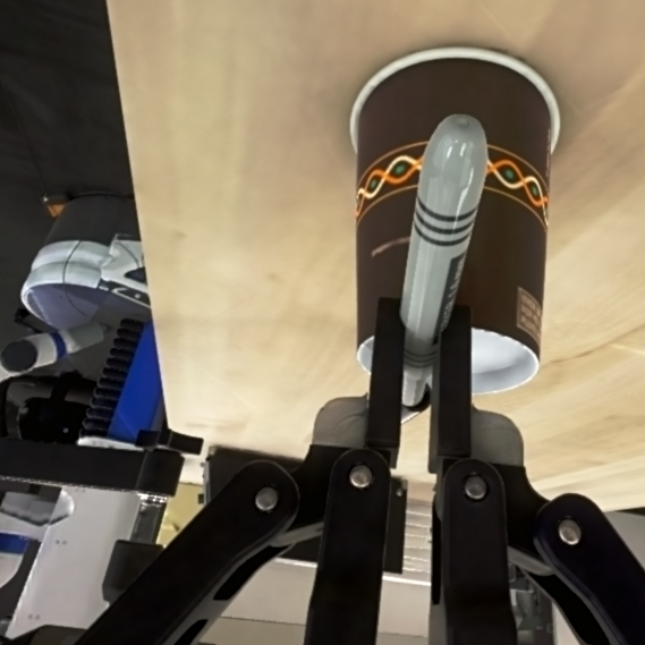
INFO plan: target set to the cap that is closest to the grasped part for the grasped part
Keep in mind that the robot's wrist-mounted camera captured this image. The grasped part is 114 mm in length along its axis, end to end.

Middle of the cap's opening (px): (416, 393)
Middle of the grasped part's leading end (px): (409, 392)
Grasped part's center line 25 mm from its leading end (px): (415, 362)
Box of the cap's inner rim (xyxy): [402, 379, 429, 408]
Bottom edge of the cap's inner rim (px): (416, 408)
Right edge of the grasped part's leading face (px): (422, 392)
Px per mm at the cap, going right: 2.6
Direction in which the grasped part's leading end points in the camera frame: [-0.01, 0.55, 0.84]
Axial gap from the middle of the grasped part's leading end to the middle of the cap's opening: 9.7 mm
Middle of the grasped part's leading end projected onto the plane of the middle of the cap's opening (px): (398, 400)
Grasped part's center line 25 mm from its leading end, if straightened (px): (441, 368)
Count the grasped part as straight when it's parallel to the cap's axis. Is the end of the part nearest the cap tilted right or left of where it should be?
right
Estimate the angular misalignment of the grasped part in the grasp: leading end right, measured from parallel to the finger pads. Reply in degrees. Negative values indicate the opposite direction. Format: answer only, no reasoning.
0
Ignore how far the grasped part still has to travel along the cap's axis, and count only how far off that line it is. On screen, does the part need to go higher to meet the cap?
Yes
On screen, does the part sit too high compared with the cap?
No
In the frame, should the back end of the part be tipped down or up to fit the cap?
down
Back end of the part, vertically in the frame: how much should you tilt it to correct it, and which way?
4°, down
